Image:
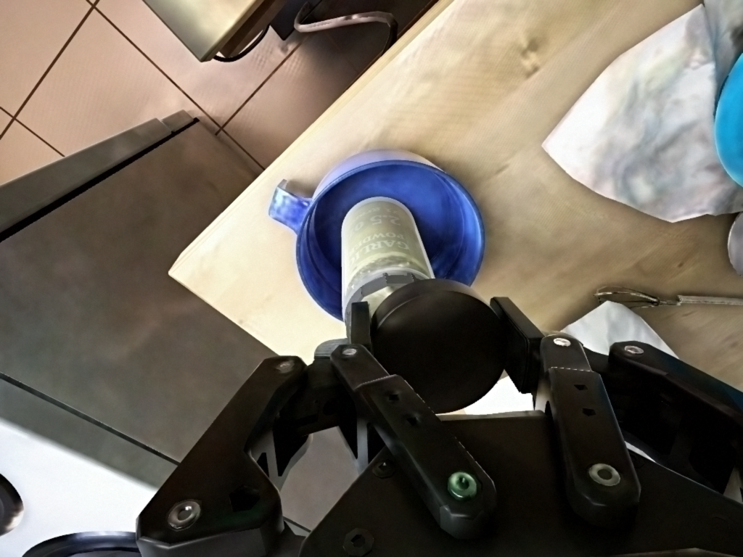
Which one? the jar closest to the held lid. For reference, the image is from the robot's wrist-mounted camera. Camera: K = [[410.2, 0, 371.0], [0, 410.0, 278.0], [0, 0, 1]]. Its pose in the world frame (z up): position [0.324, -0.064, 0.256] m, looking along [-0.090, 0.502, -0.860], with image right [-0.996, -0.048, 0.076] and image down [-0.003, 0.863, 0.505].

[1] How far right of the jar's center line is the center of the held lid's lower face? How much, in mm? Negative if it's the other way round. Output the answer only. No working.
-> 13.4
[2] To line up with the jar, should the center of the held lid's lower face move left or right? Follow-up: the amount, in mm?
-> Left, 13.4 mm
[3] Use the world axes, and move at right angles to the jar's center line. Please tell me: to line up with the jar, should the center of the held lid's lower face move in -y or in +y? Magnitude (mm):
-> +y, 11.4 mm
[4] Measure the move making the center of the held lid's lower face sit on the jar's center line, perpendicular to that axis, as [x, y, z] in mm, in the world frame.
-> [10.5, 11.4, 0.0]
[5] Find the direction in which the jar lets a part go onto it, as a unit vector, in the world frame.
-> [0.00, 0.00, -1.00]
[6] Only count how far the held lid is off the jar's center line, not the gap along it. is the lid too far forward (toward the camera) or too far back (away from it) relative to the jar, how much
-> too far forward, 7.8 mm
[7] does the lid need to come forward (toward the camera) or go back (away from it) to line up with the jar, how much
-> back, 7.8 mm
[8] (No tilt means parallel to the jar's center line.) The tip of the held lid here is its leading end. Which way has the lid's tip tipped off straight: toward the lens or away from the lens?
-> Away from the lens, by 11°.
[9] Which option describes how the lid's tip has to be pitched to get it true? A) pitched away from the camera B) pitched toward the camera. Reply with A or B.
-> B
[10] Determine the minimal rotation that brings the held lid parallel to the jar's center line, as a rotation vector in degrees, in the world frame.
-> [-11, -2, 0]
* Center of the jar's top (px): (396, 325)
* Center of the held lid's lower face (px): (432, 339)
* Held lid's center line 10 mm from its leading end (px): (437, 351)
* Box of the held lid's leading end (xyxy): [366, 278, 497, 394]
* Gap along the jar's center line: 24.0 mm
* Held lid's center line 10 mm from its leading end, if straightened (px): (437, 356)
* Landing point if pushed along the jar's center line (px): (421, 305)
